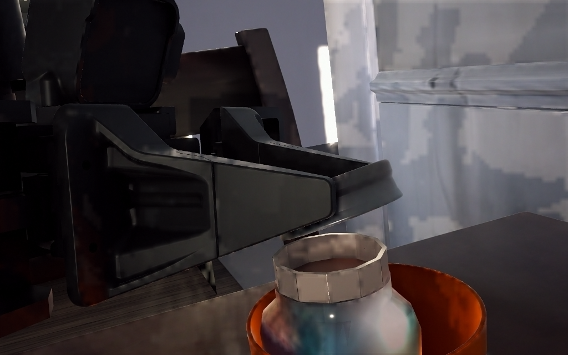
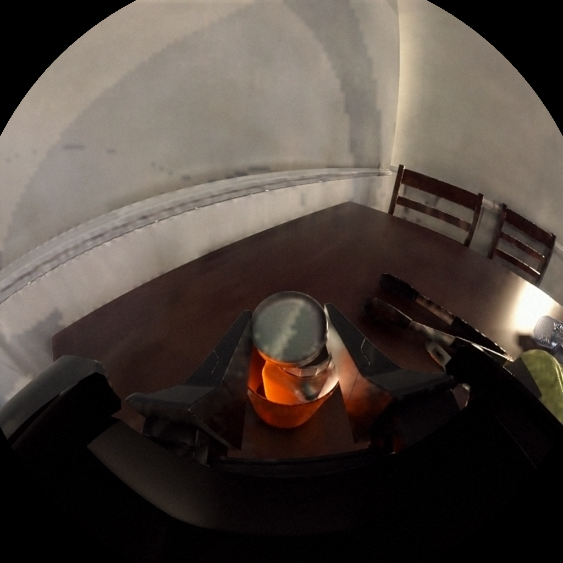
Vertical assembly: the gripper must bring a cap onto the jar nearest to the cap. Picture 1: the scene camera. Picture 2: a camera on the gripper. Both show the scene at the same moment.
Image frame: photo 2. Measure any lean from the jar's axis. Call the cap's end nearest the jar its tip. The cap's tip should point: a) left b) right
a
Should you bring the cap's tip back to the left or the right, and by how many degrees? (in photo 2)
The left, 4°
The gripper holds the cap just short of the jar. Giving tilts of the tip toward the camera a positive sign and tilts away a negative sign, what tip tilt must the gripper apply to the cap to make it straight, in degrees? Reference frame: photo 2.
+20°
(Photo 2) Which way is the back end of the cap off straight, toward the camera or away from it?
Toward the camera, by 20°.
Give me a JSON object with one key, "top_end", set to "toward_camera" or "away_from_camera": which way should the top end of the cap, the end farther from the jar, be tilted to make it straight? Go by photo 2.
{"top_end": "away_from_camera"}
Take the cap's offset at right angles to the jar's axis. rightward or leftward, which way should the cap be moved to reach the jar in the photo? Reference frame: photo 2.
rightward
